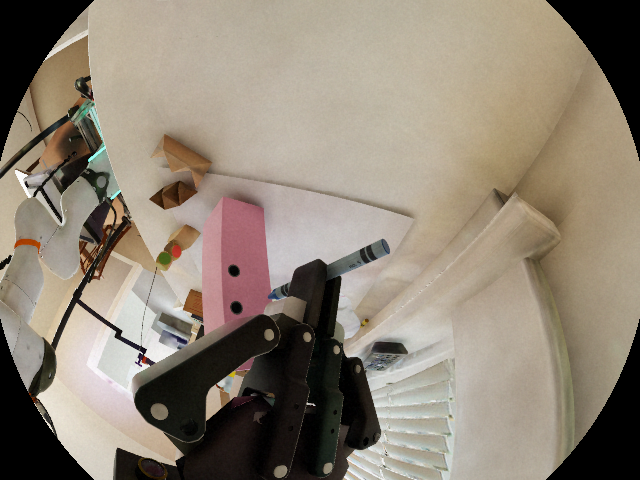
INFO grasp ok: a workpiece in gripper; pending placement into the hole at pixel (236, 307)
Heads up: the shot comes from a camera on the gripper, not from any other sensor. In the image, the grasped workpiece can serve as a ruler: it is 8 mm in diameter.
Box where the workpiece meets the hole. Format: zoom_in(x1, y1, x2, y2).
zoom_in(210, 230, 310, 330)
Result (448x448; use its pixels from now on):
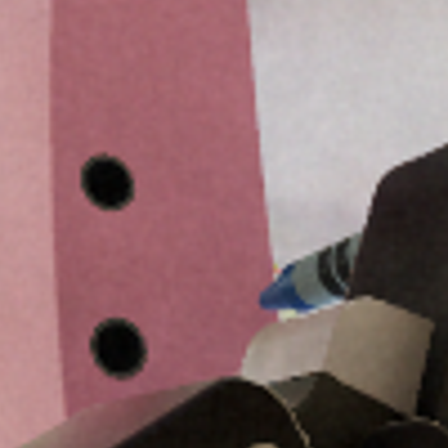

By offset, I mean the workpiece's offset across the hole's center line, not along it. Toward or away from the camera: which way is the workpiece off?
Away from the camera

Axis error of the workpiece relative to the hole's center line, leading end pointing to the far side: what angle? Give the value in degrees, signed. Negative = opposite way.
-5

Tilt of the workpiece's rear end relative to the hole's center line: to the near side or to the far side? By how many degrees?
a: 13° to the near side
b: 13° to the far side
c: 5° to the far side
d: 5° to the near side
c
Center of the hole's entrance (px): (119, 348)
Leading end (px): (262, 302)
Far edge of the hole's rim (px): (139, 340)
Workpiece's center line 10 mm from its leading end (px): (301, 286)
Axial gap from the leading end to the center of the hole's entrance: 29.3 mm
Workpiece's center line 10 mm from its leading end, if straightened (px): (297, 288)
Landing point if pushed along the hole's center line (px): (178, 336)
